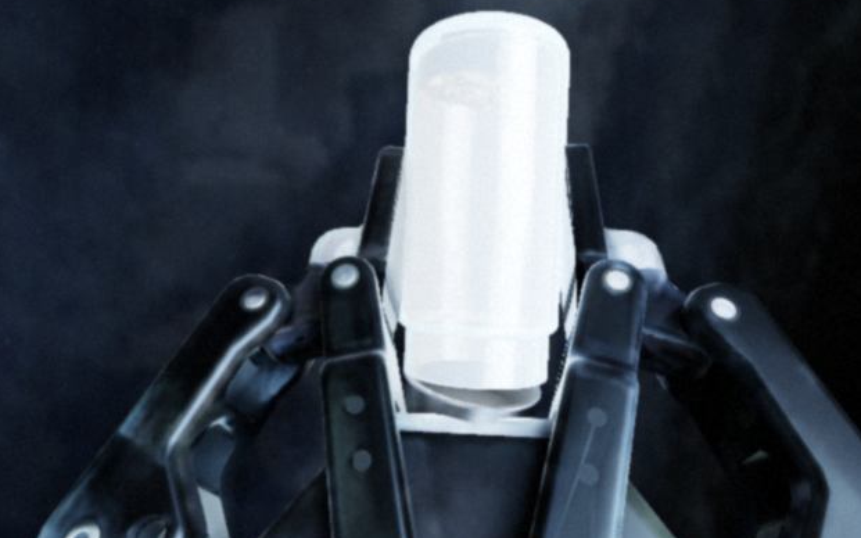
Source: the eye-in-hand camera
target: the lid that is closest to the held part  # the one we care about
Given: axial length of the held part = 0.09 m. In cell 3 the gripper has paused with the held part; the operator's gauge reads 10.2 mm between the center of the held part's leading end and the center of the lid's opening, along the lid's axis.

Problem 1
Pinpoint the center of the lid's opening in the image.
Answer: (471, 376)
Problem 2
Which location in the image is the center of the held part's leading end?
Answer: (474, 372)
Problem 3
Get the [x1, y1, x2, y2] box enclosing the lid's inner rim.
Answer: [408, 353, 535, 406]
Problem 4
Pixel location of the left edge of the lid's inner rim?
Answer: (409, 364)
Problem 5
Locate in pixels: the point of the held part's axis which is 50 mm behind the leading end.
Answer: (482, 188)
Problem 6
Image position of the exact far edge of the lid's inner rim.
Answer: (475, 355)
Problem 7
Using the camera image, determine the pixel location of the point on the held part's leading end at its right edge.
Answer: (546, 377)
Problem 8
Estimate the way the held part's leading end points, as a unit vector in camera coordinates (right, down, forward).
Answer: [-0.04, 1.00, 0.01]
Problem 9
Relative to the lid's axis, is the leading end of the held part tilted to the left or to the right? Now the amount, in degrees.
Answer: Right, 7 degrees
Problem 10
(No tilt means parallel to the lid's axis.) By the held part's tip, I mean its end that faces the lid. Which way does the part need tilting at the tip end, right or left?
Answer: Left
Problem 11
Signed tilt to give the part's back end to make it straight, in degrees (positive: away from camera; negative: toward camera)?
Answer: -9°
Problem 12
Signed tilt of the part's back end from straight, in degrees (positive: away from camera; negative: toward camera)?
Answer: +9°
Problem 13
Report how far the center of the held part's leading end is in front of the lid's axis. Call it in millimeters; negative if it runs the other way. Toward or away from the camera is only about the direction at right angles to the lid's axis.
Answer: 22.6
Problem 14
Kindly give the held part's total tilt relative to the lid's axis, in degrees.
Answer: 12 degrees
